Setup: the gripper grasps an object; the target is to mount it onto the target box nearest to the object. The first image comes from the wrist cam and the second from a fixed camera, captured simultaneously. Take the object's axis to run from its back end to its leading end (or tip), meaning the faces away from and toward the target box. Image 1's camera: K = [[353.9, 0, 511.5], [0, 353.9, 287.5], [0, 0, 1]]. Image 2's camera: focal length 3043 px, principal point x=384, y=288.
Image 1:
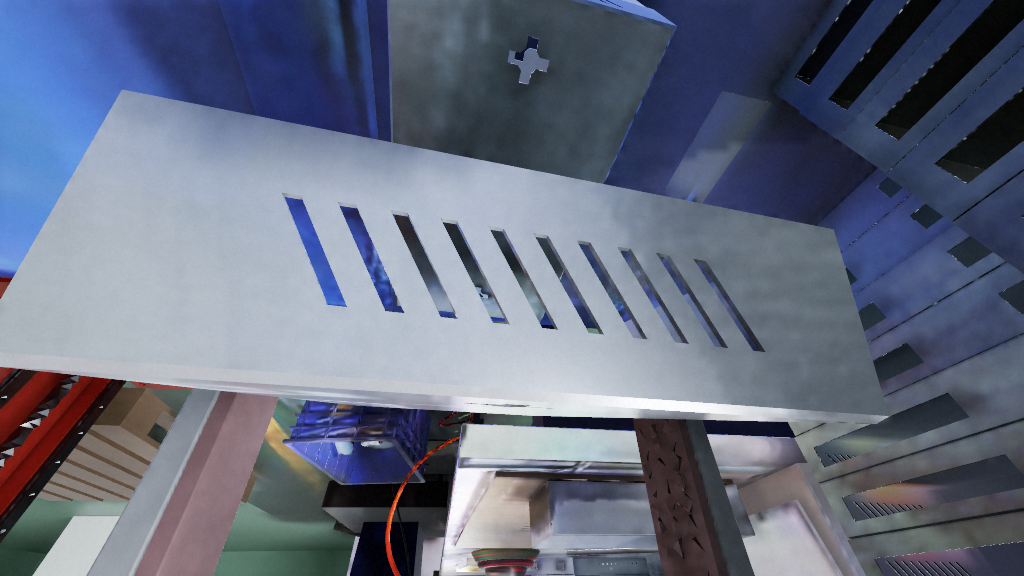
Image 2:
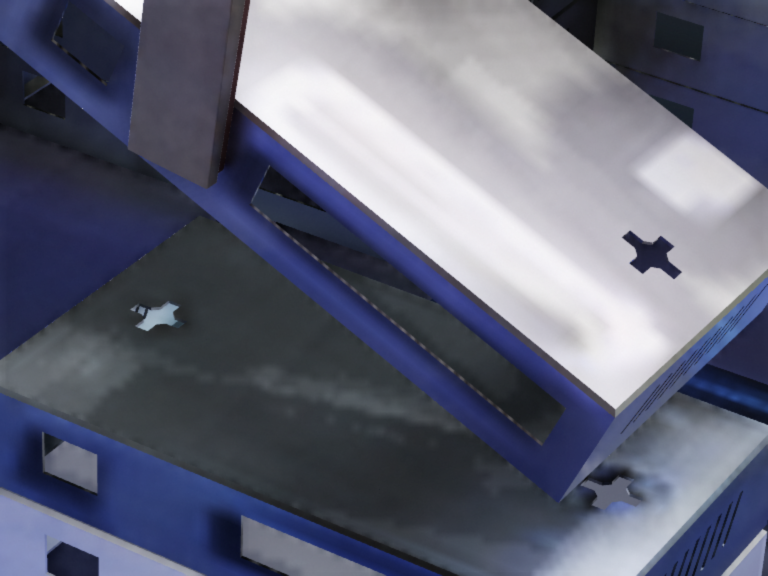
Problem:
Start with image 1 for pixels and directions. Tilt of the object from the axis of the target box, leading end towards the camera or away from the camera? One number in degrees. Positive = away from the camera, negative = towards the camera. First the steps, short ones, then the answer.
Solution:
If it were straight, the object would be seen about 53° from end-on
It's seen about 76° from end-on
Its back end leans 76 - 53 = 23° away from the camera, so its leading end points towards the camera
Answer: -23

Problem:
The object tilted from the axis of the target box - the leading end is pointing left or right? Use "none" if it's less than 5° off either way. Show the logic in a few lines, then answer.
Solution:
Leading end at x=471, y=322
20 mm back along its center line: x=465, y=383
If it were straight, that would be at x=467, y=375
The difference has a component of 2.4 px left
At about 3.22 px/mm, that's 2.4 / 3.22 = 0.7 mm
Its back end leans asin(0.7 / 20) = 2° that way, so its leading end points right
Answer: none

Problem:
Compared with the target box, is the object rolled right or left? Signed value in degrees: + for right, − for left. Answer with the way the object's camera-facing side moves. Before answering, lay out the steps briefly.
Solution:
Across its leading end, its midline runs from x=326, y=307 to x=596, y=336
Matched to the target box, that would run from x=327, y=307 to x=597, y=335
So it's rolled about 1° right
Answer: 1

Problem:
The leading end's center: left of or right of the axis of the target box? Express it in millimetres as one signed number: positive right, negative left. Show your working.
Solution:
Leading end at x=471, y=322, target box at x=493, y=209
Gap along the axis ≈ 66.4 mm
Pushed straight on, it lands at x=479, y=208
Its miss has a component of 14.2 px left
Scale that way ≈ 2.14 px/mm
Offset = 14.2 / 2.14 = 6.6 mm
Answer: -6.6

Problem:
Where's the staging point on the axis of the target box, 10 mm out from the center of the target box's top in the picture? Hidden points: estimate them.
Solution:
x=493, y=222

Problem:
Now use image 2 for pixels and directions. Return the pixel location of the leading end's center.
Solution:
x=374, y=166

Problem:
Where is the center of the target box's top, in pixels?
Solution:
x=374, y=402

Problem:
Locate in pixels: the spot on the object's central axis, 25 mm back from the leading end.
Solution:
x=418, y=85

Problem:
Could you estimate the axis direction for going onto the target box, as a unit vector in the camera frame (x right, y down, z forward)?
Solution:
[-0.04, 0.85, 0.53]

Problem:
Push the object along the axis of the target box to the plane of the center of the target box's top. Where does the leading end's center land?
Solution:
x=363, y=416
